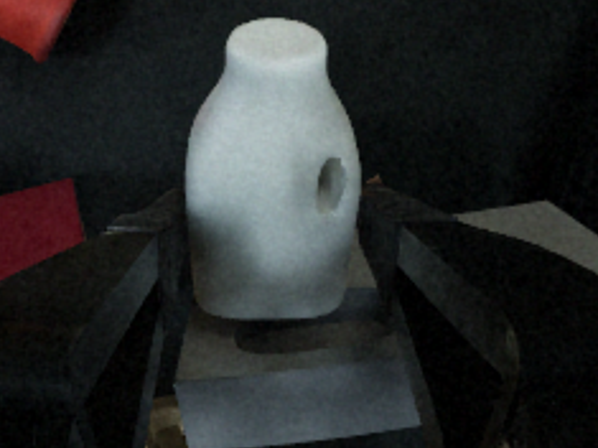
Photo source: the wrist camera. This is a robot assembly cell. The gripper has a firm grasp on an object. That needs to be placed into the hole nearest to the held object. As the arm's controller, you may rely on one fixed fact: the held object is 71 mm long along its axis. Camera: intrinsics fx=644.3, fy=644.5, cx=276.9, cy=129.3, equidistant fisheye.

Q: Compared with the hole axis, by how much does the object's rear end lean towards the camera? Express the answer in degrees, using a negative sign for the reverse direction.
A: 26
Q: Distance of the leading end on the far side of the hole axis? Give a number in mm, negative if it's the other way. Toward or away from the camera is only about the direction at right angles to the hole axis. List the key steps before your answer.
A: Leading end at (268, 277), hole at (314, 318)
Gap along the axis ≈ 12.6 mm
Pushed straight in, it lands at (274, 318)
Its miss has a component of 4.3 px further from the camera
Scale that way ≈ 1.67 px/mm
Offset = 4.3 / 1.67 = 2.6 mm
Final answer: 2.6
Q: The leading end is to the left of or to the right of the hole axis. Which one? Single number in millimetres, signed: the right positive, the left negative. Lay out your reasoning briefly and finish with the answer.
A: Leading end at (268, 277), hole at (314, 318)
Gap along the axis ≈ 12.6 mm
Pushed straight in, it lands at (274, 318)
Its miss has a component of 40.4 px to the left
Scale that way ≈ 3.69 px/mm
Offset = 40.4 / 3.69 = 10.9 mm
Final answer: -10.9
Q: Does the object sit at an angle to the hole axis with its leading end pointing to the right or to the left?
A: left
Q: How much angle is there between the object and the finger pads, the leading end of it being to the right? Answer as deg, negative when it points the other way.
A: -2
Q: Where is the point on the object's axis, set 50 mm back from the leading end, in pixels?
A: (273, 125)
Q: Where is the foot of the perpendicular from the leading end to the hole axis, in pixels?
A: (310, 276)
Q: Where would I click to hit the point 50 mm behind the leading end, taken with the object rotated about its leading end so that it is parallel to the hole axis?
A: (244, 91)
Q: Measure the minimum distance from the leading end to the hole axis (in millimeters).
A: 11.3 mm
